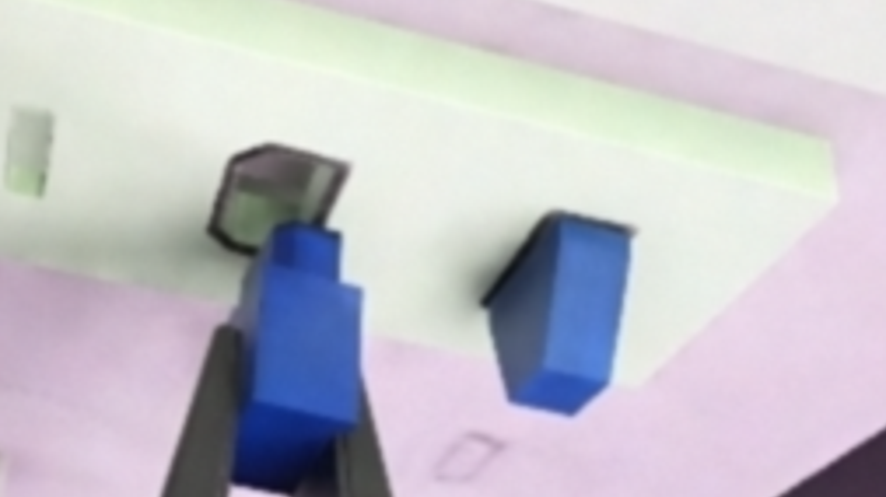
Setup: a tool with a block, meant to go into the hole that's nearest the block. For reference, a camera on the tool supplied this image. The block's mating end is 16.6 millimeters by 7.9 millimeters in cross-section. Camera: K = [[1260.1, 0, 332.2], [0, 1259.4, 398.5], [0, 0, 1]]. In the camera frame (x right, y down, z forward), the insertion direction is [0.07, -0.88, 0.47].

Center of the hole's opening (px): [273, 206]
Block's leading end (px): [287, 261]
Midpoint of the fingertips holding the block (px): [280, 367]
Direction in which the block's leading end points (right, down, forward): [0.04, -0.87, 0.49]
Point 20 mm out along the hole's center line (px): [257, 349]
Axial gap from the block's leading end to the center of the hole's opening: 4.3 mm
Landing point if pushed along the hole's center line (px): [290, 233]
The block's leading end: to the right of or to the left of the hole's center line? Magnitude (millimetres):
2.4 mm right
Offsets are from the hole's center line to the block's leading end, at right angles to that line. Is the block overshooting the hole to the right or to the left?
right
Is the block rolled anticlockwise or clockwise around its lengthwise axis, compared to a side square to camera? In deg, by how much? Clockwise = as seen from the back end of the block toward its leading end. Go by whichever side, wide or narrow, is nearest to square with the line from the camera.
17 degrees clockwise
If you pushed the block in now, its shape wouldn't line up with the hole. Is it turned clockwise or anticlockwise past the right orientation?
It's turned clockwise past it.
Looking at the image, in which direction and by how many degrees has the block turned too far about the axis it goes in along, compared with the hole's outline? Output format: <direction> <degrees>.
clockwise 6
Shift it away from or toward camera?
Toward
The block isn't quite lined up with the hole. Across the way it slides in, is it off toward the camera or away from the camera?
away
